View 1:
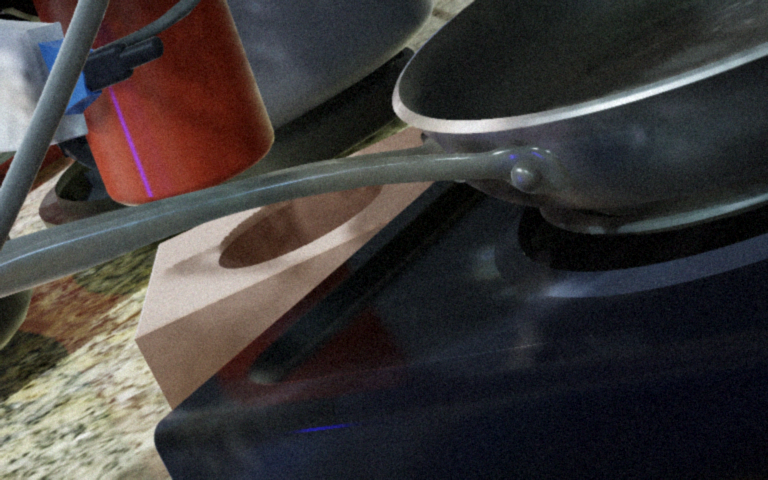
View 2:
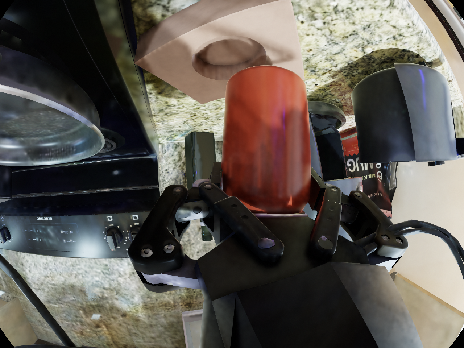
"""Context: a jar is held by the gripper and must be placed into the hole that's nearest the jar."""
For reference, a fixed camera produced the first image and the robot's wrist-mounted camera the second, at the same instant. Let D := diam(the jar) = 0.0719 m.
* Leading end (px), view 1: (194, 171)
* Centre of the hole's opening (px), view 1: (300, 222)
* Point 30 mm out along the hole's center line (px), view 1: (268, 158)
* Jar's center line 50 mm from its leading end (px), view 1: (152, 58)
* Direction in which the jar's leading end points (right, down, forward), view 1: [0.31, 0.89, 0.32]
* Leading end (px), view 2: (266, 86)
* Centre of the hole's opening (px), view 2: (229, 61)
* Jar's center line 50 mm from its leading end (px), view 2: (266, 138)
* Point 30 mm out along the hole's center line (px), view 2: (232, 85)
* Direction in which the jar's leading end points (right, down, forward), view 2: [0.04, -1.00, 0.08]
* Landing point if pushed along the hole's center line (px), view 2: (260, 55)
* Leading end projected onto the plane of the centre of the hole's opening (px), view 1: (234, 249)
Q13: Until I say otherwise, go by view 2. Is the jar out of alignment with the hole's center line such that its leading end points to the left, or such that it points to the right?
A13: Right
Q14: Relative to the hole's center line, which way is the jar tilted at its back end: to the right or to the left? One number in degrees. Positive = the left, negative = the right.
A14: 7.6
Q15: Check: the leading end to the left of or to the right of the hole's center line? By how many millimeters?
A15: Right, 31 mm
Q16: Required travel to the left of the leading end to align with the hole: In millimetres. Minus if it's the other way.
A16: 31
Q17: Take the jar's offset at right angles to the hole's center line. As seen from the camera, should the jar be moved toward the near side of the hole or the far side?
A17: far
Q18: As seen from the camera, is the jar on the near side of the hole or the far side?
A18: near
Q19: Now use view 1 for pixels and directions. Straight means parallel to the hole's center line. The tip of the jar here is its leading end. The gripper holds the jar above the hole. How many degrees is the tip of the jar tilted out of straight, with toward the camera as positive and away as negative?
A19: -4.1°
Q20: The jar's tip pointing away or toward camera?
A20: away
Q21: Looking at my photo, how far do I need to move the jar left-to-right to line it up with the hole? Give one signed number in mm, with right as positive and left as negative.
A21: +29 mm
